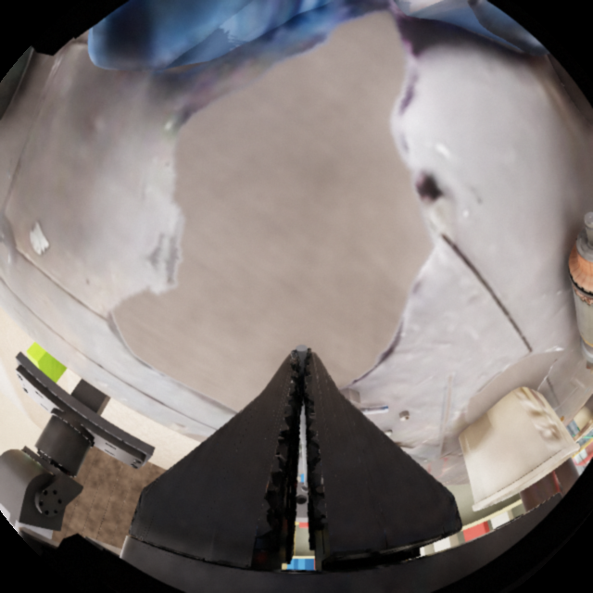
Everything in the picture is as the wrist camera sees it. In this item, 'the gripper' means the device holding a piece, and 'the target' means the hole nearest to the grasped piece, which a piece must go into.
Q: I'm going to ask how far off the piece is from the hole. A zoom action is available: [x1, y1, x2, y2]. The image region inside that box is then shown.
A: [260, 430, 360, 530]
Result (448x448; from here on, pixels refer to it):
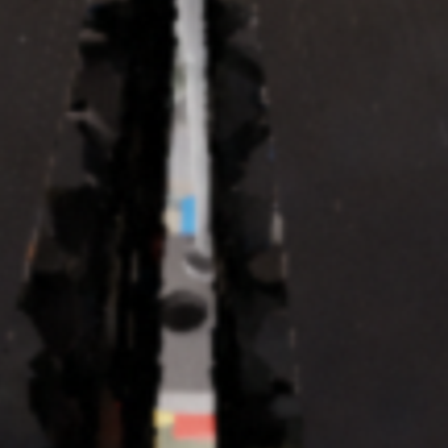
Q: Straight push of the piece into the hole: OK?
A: No. Swing the piece's rear end 7° toward the bottom of the picture, pivoting on its leading end. Move the piece 5 mm to the left and 3 mm toward the bottom of the picture. Then slide it straight in.
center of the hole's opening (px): (182, 311)
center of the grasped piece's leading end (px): (210, 262)
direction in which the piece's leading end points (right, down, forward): [0.06, 0.91, 0.40]
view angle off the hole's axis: 14°
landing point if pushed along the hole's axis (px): (214, 296)
